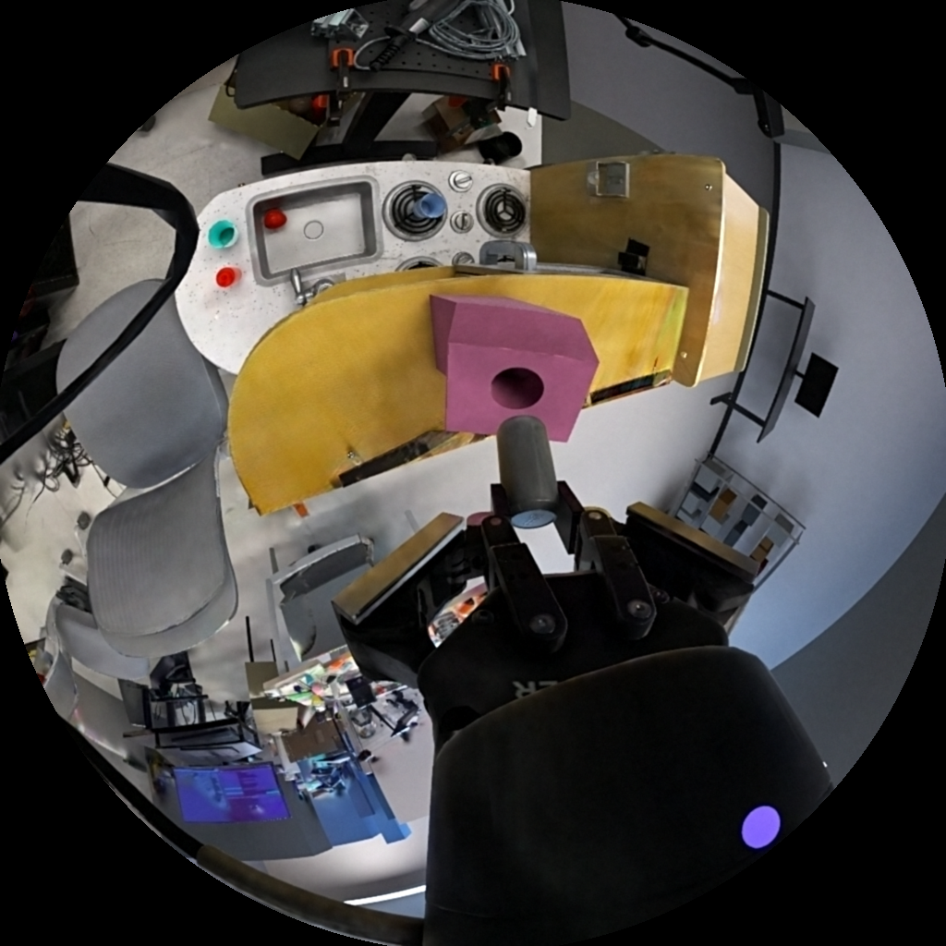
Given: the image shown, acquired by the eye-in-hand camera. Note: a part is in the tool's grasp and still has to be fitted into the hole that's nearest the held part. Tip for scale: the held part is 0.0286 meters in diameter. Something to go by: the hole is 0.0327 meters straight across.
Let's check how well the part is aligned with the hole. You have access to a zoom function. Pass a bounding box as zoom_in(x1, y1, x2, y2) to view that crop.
zoom_in(410, 320, 670, 580)
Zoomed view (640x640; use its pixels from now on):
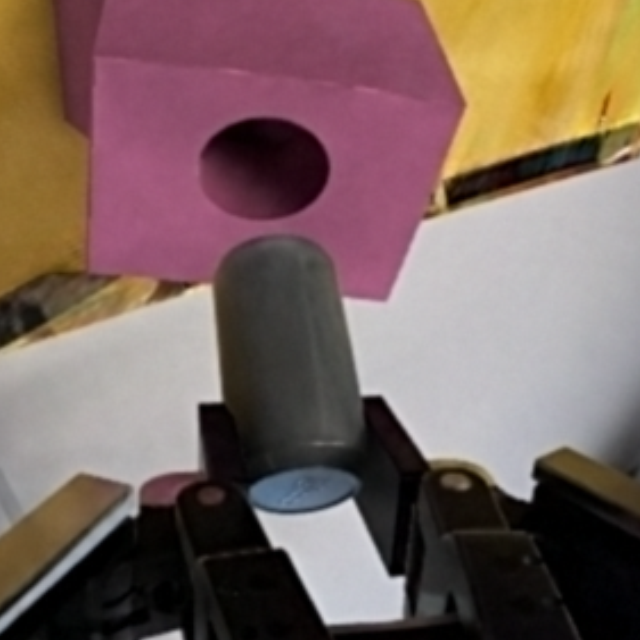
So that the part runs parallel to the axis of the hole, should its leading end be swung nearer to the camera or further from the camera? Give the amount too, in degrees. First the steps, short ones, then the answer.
If it were straight, the part would be seen about 46° from end-on
It's seen about 52° from end-on
Its rear end leans 52 - 46 = 6° further from the camera, so its leading end points nearer to the camera
So: Further, 6 degrees
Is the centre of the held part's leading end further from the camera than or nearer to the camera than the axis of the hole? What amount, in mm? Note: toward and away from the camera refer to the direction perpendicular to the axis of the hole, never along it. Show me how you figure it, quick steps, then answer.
Leading end at (273, 272), hole at (263, 171)
Gap along the axis ≈ 27.2 mm
Pushed straight in, it lands at (268, 195)
Its miss has a component of 24.6 px further from the camera
Scale that way ≈ 3.09 px/mm
Offset = 24.6 / 3.09 = 8.0 mm
So: Further, 8.0 mm
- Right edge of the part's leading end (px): (333, 266)
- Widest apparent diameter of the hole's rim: 133 px
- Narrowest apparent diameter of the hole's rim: 103 px
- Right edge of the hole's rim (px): (330, 167)
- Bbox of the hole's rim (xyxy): [197, 117, 329, 220]
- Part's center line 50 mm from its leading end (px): (300, 472)
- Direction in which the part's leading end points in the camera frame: [-0.03, -0.85, 0.52]
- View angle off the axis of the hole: 39 degrees
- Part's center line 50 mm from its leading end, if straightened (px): (283, 460)
